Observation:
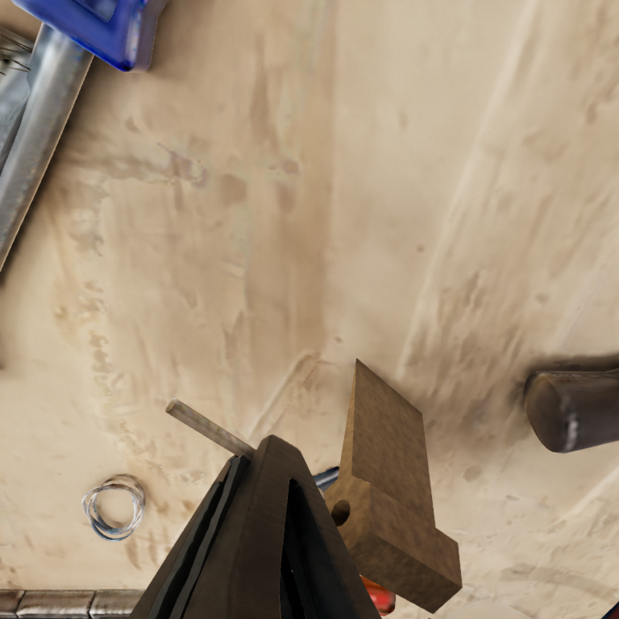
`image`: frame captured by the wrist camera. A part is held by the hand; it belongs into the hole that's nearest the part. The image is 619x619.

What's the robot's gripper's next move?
Tilt the part's back end 6.4 deg away from the camera, pivoting on its leading end. Shift the part 9 mm away from the camera. Then slide it straight in.
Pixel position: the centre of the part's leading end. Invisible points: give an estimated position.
(324,501)
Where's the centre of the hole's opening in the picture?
(340,512)
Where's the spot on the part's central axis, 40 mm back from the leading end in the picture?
(204,426)
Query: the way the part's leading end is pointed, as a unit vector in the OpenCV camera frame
[0.64, 0.61, 0.47]
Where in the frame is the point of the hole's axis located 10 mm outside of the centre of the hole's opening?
(316,497)
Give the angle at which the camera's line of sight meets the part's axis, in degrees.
45.0 deg
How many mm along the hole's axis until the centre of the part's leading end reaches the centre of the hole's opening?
14 mm
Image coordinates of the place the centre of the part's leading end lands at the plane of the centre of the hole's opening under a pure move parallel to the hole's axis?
(361,524)
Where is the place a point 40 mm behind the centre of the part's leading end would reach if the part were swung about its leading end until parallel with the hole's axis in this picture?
(196,423)
